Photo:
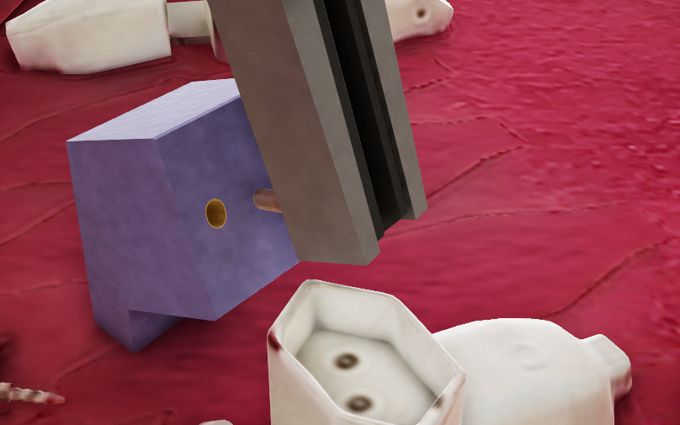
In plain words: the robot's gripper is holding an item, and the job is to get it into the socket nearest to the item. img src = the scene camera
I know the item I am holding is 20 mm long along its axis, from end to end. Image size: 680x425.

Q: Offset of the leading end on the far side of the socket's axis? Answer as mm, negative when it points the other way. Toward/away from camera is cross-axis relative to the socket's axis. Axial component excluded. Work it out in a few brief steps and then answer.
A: Leading end at (257, 198), socket at (216, 213)
Gap along the axis ≈ 2.1 mm
Pushed straight in, it lands at (249, 198)
Its miss has a component of 32.7 px away from the camera
Scale that way ≈ 4.38 px/mm
Offset = 32.7 / 4.38 = 7.5 mm
Answer: 7.5
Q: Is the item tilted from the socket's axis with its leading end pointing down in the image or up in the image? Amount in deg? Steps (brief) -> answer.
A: Leading end at (257, 198)
10 mm back along its center line: (300, 203)
If it were straight, that would be at (298, 199)
The difference has a component of 4.6 px down in the image
At about 5.99 px/mm, that's 4.6 / 5.99 = 0.8 mm
Its tail end leans asin(0.8 / 10) = 5° that way, so its leading end points up in the image
Answer: Up, 5°
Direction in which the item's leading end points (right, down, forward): [-0.78, -0.08, 0.62]
